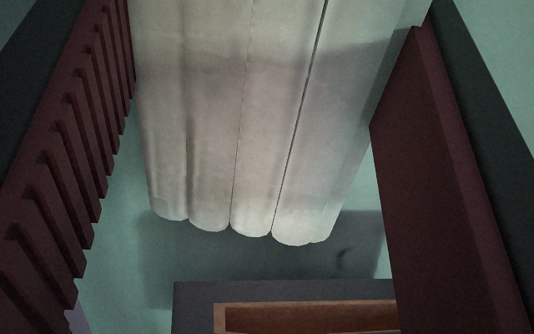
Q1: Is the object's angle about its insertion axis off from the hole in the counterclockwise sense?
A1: No.

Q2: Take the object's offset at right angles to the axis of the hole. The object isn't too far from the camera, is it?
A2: Yes, it is.

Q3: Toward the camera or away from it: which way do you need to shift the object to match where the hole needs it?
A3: Toward

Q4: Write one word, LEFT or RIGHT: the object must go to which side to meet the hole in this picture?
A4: RIGHT

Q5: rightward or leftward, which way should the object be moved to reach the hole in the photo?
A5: rightward

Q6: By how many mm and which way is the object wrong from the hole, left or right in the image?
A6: 26.5 mm left

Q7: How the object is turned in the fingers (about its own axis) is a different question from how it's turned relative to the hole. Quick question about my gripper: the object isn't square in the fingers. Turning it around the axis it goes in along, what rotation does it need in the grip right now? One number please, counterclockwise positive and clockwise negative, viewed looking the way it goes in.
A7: 8°

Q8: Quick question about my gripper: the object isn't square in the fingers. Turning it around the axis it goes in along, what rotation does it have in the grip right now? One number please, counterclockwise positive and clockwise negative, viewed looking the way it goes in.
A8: -8°

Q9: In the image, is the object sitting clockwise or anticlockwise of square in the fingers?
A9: clockwise

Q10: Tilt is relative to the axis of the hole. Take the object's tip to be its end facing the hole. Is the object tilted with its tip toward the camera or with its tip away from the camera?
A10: It's tilted 3° with its tip away from the camera.
